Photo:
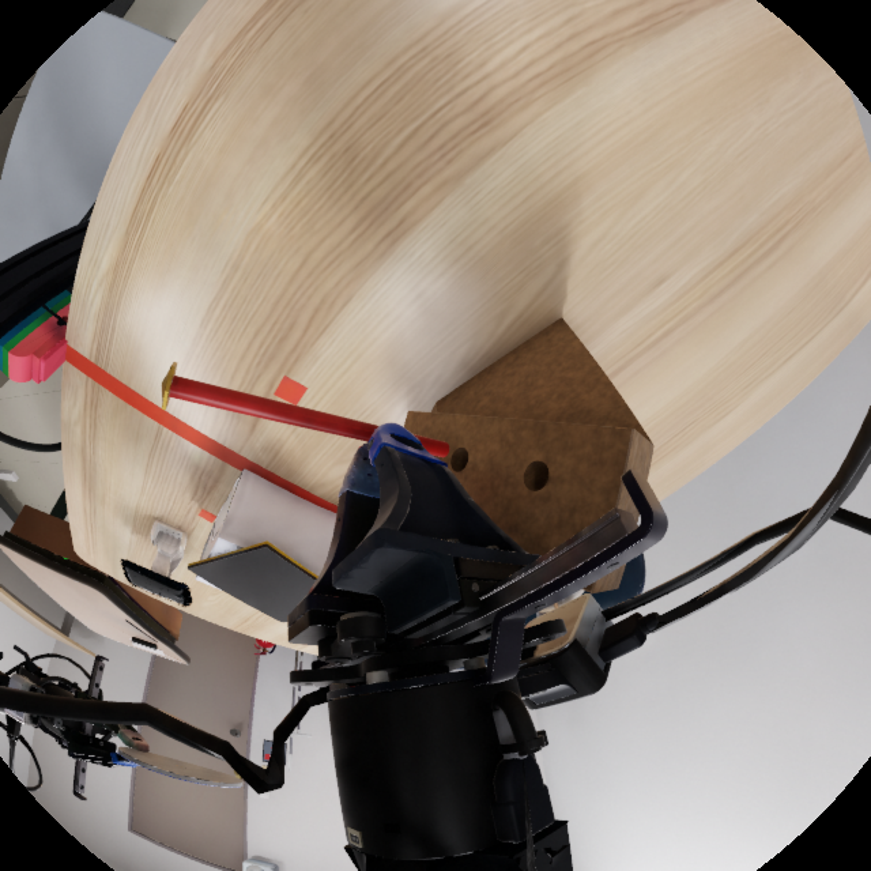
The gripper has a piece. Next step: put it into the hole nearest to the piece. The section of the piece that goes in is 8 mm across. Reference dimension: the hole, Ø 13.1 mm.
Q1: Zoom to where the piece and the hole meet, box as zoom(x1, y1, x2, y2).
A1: zoom(380, 380, 520, 520)
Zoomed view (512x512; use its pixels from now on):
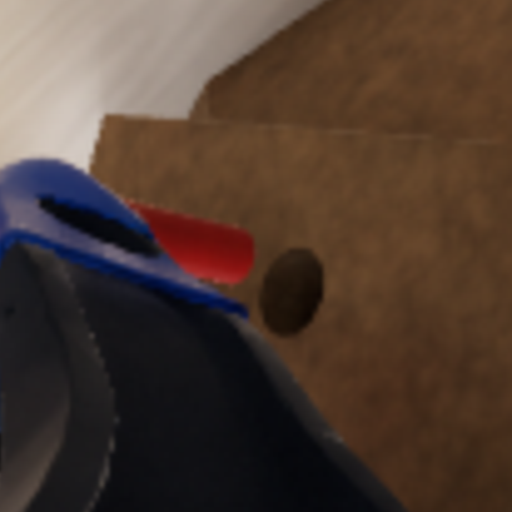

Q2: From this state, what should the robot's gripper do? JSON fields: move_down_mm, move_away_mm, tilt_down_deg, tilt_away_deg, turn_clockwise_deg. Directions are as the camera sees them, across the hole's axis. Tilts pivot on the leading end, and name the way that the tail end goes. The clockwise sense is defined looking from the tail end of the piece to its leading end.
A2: {"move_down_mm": 2.6, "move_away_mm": -2.3, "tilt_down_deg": -4, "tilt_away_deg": 1, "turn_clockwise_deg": 0}
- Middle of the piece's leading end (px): [247, 258]
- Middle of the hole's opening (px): [291, 291]
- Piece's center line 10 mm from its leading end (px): [192, 245]
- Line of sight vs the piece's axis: 50°
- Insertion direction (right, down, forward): [0.75, 0.26, 0.60]
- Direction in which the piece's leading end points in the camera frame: [0.76, 0.19, 0.62]
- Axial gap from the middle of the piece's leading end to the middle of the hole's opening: 8 mm
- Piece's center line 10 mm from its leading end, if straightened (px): [192, 240]
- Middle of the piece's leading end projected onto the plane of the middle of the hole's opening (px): [286, 271]
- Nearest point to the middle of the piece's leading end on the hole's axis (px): [251, 279]
